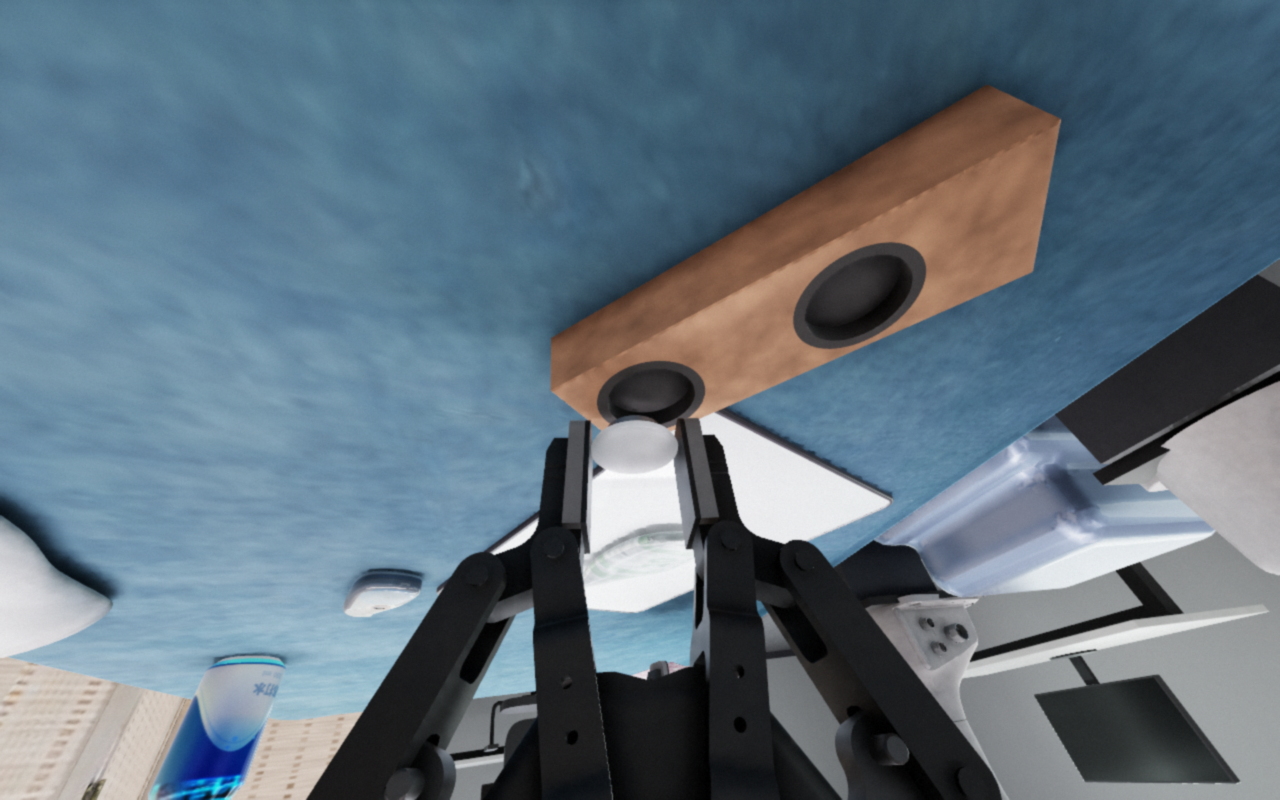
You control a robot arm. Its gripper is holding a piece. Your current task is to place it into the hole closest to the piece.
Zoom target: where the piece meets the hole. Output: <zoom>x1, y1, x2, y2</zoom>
<zoom>530, 320, 750, 540</zoom>
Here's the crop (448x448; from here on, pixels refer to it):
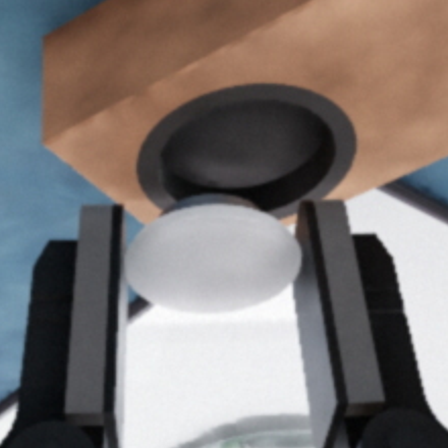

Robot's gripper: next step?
Swing the piece's back end 4.0 degrees right, pivoting on its leading end. Move the piece 8.3 mm right and 1.2 mm away from the camera. Then guide it straight in.

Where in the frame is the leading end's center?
[210, 227]

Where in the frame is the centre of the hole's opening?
[247, 162]

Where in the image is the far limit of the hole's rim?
[254, 214]

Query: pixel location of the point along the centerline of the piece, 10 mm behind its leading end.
[213, 277]

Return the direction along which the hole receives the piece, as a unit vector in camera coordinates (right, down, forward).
[-0.12, -0.76, 0.63]

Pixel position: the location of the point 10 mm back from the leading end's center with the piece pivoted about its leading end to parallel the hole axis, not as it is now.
[217, 276]

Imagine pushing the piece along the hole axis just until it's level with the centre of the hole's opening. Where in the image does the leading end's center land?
[202, 165]

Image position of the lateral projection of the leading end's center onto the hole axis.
[258, 223]

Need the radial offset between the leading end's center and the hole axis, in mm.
8.3
